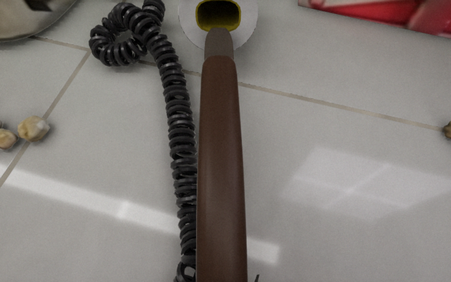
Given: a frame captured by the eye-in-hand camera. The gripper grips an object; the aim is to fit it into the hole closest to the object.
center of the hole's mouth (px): [218, 16]
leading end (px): [218, 28]
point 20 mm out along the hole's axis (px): [217, 32]
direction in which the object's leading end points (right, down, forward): [-0.02, -0.90, 0.43]
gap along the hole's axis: 6 mm
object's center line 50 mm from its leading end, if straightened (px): [216, 80]
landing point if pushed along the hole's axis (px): [218, 23]

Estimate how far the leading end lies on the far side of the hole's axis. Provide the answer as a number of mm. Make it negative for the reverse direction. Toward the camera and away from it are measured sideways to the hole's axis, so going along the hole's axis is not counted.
4

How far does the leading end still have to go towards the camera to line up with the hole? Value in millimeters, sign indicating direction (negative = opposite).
4

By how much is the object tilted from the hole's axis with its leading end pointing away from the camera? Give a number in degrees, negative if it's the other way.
-18.7

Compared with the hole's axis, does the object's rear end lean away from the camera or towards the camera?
away
